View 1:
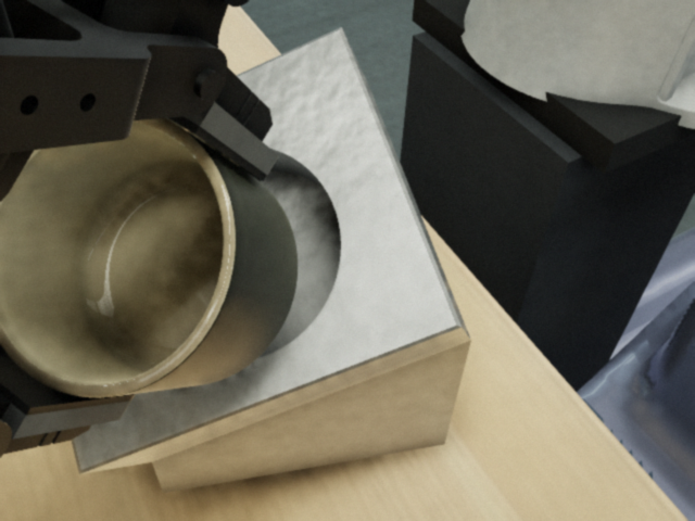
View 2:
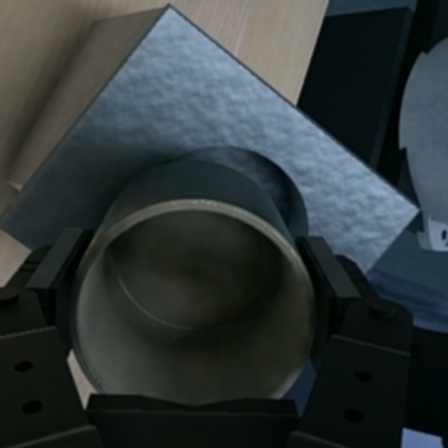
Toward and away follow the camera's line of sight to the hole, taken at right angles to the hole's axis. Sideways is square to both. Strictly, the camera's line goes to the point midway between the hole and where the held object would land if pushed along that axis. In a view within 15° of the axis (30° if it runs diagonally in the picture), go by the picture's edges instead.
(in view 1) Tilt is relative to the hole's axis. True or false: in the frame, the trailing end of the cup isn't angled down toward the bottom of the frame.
False
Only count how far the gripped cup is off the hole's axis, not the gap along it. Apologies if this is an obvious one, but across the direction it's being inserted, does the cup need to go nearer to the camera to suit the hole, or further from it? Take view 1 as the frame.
nearer
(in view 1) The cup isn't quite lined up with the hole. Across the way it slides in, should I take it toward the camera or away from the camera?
toward
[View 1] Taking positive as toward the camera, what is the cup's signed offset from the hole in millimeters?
-1.4 mm
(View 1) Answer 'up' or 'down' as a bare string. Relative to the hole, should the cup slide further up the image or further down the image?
up
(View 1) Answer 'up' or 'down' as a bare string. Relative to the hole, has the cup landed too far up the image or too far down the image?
down
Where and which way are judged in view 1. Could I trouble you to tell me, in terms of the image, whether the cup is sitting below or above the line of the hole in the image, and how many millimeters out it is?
Below, 9.0 mm
